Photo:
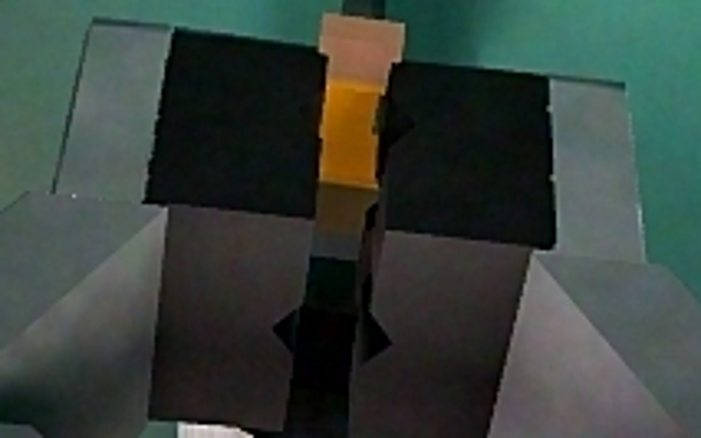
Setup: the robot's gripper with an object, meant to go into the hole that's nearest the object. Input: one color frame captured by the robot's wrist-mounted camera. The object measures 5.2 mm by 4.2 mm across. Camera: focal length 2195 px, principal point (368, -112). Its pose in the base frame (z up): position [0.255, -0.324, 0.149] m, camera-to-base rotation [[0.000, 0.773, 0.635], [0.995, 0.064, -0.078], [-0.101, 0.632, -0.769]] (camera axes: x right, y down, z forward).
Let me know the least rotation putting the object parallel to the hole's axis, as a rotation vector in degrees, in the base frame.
[0, 0, 0]
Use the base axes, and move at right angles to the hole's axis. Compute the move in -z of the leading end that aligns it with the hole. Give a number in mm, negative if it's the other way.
-4.1
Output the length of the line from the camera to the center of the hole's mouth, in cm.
14.5 cm
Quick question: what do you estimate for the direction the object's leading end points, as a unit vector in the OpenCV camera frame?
[-0.12, 0.76, 0.63]
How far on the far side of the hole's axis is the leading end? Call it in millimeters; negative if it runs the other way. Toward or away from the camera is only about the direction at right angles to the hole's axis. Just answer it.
4.1
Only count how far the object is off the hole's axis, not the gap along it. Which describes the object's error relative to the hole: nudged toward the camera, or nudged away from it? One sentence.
It's nudged away from the camera.
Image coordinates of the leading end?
(330, 232)
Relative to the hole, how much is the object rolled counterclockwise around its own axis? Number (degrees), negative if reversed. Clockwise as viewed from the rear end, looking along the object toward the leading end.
1.7
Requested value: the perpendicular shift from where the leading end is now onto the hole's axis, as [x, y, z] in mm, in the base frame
[0.0, 0.2, 4.1]
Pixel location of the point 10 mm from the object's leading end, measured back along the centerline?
(348, 124)
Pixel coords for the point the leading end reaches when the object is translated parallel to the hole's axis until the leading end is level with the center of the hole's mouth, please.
(319, 299)
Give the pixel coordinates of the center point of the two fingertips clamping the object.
(346, 113)
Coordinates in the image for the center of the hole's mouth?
(314, 348)
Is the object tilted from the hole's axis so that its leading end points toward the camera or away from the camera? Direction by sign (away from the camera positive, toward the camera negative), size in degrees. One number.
-0.3
